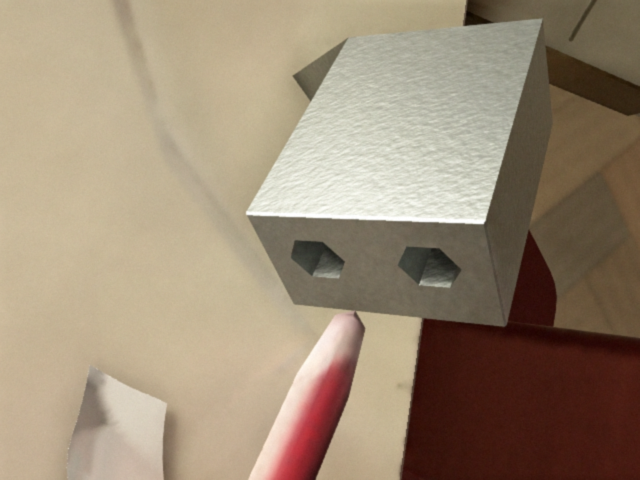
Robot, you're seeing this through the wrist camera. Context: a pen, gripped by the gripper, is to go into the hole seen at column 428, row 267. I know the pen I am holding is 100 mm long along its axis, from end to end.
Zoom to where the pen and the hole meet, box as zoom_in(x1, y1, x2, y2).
zoom_in(230, 150, 560, 480)
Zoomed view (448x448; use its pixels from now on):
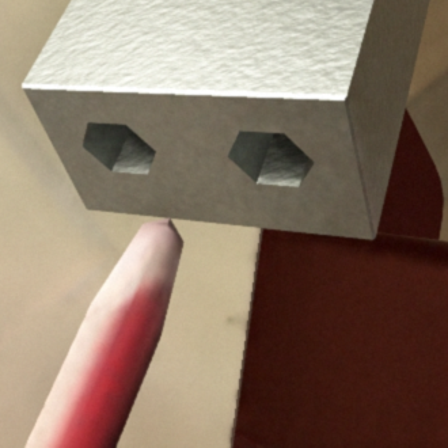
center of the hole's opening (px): [269, 159]
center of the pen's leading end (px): [170, 217]
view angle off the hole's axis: 52°
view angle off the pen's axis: 61°
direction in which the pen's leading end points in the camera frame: [0.38, -0.75, 0.54]
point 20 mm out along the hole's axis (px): [223, 297]
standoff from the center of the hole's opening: 10.5 mm
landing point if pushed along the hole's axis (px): [196, 151]
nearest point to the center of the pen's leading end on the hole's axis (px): [246, 228]
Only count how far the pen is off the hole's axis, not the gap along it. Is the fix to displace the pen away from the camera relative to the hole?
No
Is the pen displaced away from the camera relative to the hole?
Yes
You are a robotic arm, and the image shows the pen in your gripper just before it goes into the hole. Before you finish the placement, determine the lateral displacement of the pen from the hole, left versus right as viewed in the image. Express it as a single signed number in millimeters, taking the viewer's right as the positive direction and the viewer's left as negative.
-8.8 mm
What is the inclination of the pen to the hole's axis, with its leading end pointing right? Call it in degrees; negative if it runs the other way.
1
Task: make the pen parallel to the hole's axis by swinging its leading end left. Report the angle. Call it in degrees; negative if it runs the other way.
1
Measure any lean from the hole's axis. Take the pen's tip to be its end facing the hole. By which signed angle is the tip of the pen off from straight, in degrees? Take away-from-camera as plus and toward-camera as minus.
-3°
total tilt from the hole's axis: 4°
